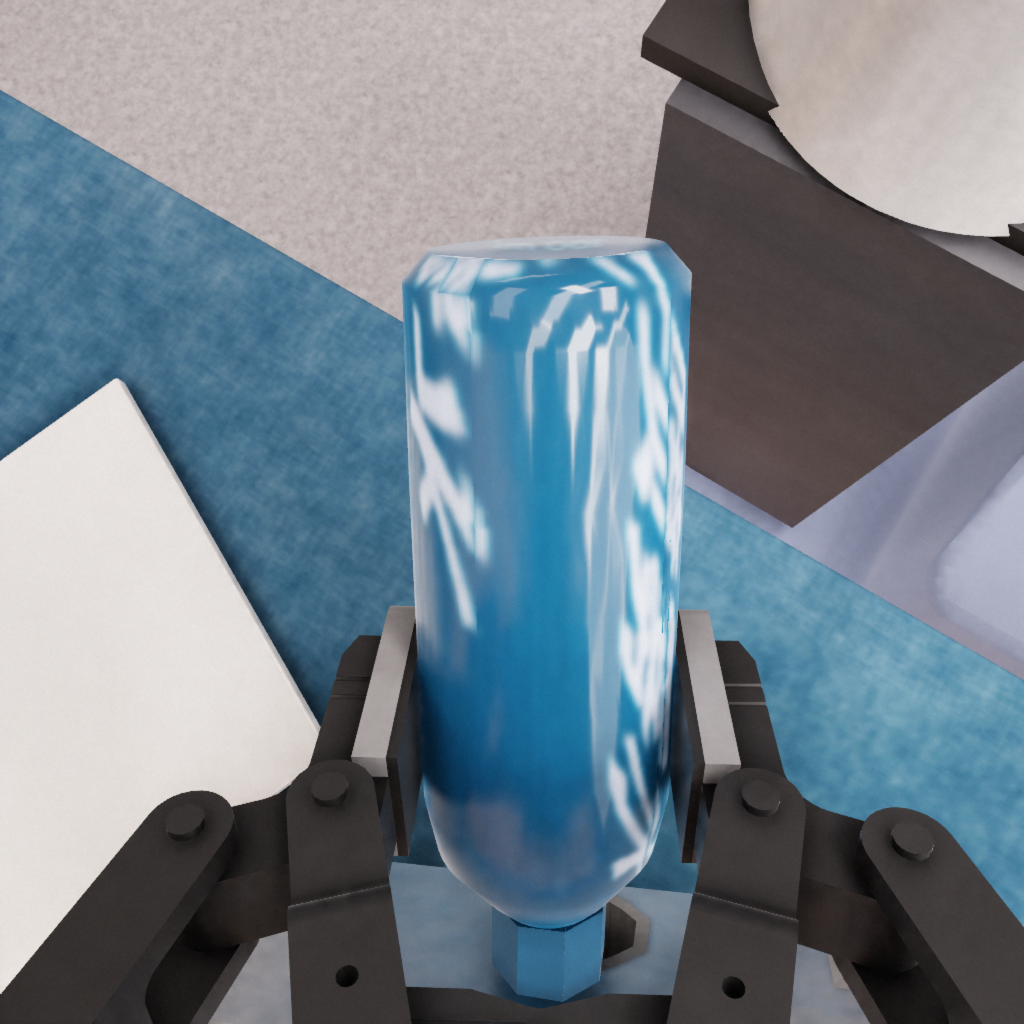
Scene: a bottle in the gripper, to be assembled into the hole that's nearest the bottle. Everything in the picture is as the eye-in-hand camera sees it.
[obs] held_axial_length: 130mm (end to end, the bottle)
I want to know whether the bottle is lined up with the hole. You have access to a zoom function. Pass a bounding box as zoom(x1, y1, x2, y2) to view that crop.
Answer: zoom(200, 484, 740, 1024)
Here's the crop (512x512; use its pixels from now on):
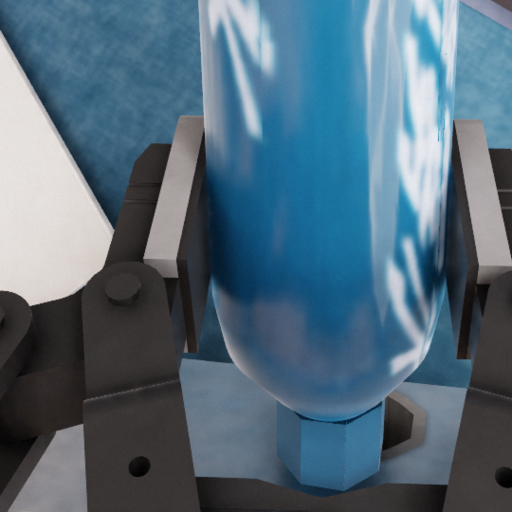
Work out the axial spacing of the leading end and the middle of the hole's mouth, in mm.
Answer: 3.4
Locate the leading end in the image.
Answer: (330, 447)
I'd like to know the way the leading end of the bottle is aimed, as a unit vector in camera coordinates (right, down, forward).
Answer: [0.01, 0.94, 0.35]
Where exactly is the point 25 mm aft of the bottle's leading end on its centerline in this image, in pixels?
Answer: (330, 345)
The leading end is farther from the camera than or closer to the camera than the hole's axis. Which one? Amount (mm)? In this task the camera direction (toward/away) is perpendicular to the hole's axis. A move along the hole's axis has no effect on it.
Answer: 15.4 mm closer
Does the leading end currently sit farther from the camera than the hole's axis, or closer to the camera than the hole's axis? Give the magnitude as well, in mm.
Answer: 15.4 mm closer
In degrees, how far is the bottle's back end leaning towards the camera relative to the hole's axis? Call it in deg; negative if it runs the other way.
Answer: 12
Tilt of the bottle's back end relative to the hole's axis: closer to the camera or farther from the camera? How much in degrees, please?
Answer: 12° closer
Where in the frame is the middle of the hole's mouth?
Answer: (361, 420)
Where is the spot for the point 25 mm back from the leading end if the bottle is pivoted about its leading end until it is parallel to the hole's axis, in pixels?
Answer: (331, 329)
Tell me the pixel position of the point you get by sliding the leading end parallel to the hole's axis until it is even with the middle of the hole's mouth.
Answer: (330, 463)
